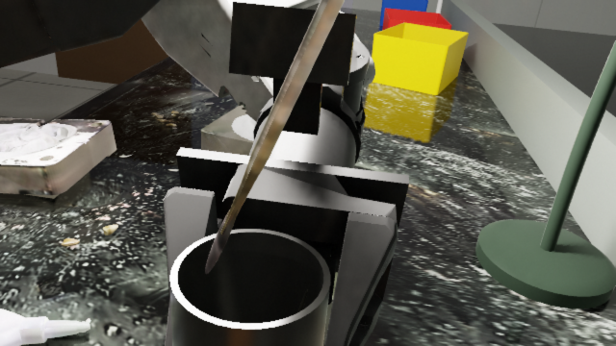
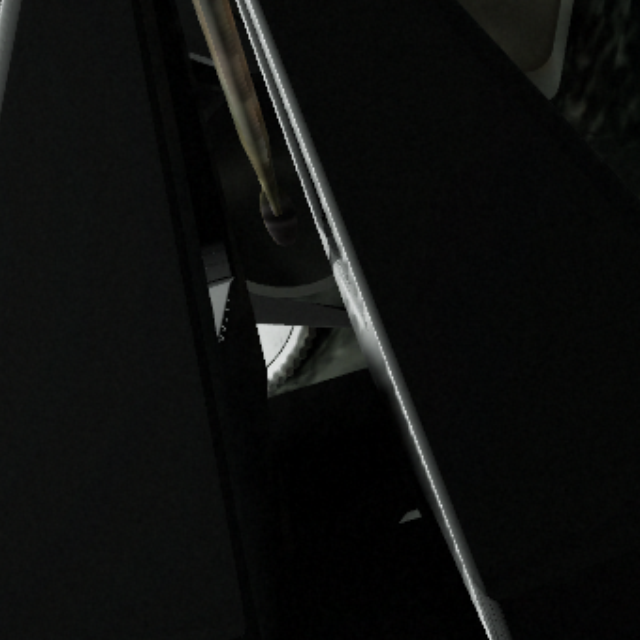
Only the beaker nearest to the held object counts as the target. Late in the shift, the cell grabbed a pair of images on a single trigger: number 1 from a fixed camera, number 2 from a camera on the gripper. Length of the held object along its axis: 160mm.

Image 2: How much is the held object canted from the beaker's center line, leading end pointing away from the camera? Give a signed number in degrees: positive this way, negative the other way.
1
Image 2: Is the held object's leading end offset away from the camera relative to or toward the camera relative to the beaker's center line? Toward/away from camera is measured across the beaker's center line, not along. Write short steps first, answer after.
Image 2: leading end at x=289, y=246, beaker at x=285, y=179
Image 1: leading end at x=205, y=273, beaker at x=252, y=271
Let g be the gap along the axis, d the offset away from image 2's camera, and s the offset downward in image 2
s ≈ 12.0 mm
In image 2 it looks -6.3 mm out along the axis: 0.32 g + 0.94 d - 0.09 s = -6.3
In image 1 it looks -0.6 mm out along the axis: 0.79 g + 0.58 d + 0.19 s = -0.6
Solving: g = 0.6 mm, d = -5.7 mm
So: Toward
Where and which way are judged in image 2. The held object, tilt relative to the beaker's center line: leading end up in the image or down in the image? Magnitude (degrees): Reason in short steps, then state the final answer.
Leading end at x=289, y=246
50 mm back along its center line: x=247, y=118
If it were straight, that would be at x=194, y=221
The difference has a component of 115.3 px up in the image
At about 6.66 px/mm, that's 115.3 / 6.66 = 17.3 mm
Its tail end leans asin(17.3 / 50) = 20° that way, so its leading end points down in the image
So: Down, 20°
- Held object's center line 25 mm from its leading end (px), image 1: x=234, y=208
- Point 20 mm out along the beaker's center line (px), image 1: x=254, y=212
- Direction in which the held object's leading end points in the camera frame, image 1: [-0.41, 0.77, 0.49]
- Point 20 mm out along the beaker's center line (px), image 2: x=253, y=163
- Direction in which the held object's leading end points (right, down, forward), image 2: [0.13, 0.53, 0.84]
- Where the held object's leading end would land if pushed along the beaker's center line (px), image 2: x=289, y=246
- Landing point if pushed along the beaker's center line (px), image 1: x=205, y=274
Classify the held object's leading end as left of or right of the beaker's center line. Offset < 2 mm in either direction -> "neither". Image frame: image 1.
Left
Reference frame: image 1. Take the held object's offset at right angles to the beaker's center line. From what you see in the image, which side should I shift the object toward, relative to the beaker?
The right
